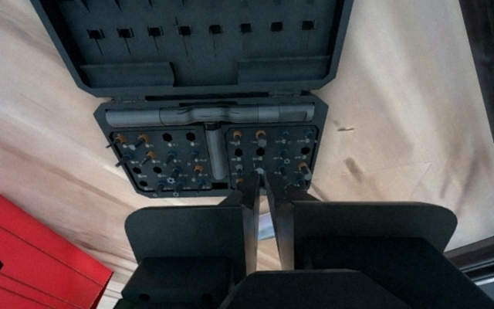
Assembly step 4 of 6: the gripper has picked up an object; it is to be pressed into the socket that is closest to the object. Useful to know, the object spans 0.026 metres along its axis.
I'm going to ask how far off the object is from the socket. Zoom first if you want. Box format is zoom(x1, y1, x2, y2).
zoom(210, 120, 310, 220)
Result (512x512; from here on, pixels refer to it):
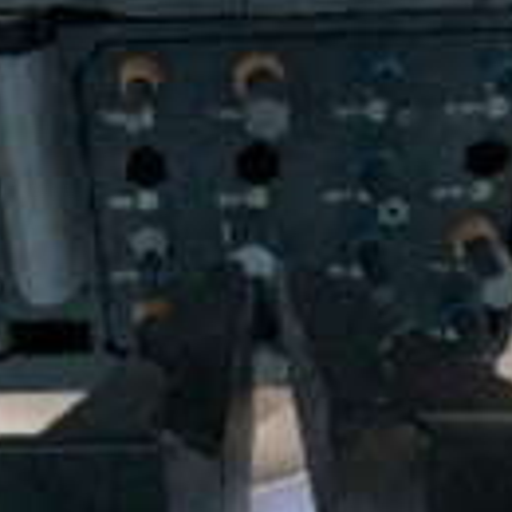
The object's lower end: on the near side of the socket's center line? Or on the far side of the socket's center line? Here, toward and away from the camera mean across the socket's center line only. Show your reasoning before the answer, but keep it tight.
Leading end at (246, 221), socket at (258, 164)
Gap along the axis ≈ 8.7 mm
Pushed straight in, it lands at (243, 191)
Its miss has a component of 24.8 px to the far side
Scale that way ≈ 5.37 px/mm
Offset = 24.8 / 5.37 = 4.6 mm
=> Far side
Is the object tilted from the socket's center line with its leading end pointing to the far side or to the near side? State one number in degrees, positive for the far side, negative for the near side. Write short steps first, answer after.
Leading end at (246, 221)
20 mm back along its center line: (258, 315)
If it were straight, that would be at (256, 307)
The difference has a component of 8.7 px to the far side
At about 5.94 px/mm, that's 8.7 / 5.94 = 1.5 mm
Its tail end leans asin(1.5 / 20) = 4° that way, so its leading end points to the near side
=> -4
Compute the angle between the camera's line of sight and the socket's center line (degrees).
30°
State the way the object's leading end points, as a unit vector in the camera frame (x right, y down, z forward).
[-0.02, -0.57, 0.82]
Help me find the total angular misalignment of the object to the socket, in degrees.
4°
